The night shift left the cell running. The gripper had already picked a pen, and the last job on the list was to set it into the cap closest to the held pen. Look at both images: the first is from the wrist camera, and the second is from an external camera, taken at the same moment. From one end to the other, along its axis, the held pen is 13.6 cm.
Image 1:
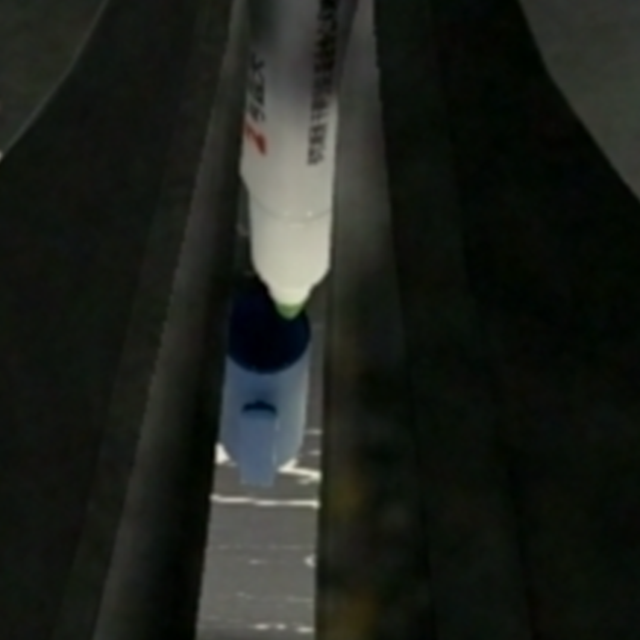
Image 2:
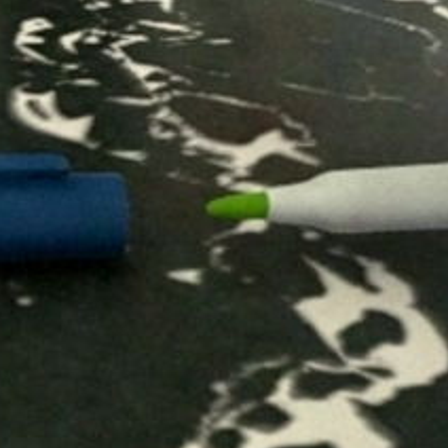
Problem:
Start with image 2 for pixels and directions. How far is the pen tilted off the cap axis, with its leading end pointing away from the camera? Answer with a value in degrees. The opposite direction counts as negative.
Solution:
0
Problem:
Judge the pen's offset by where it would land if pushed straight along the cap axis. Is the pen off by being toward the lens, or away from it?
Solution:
Toward the lens, 3.1 mm.
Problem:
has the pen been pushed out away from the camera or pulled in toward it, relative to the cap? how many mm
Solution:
pulled in toward the camera, 3.1 mm
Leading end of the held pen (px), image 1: (288, 312)
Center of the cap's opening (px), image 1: (265, 330)
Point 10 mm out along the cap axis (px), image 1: (266, 298)
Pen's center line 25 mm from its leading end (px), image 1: (293, 220)
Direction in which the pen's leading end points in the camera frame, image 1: [-0.02, 0.51, 0.86]
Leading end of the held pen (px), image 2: (206, 208)
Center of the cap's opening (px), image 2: (119, 214)
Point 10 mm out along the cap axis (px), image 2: (193, 212)
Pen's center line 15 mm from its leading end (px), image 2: (318, 202)
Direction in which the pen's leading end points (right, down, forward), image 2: [-0.99, 0.05, -0.10]
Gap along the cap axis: 1.08 cm
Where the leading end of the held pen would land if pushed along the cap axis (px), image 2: (124, 210)
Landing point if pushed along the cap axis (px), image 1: (285, 346)
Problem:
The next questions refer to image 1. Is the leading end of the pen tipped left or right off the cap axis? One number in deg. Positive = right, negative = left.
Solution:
0
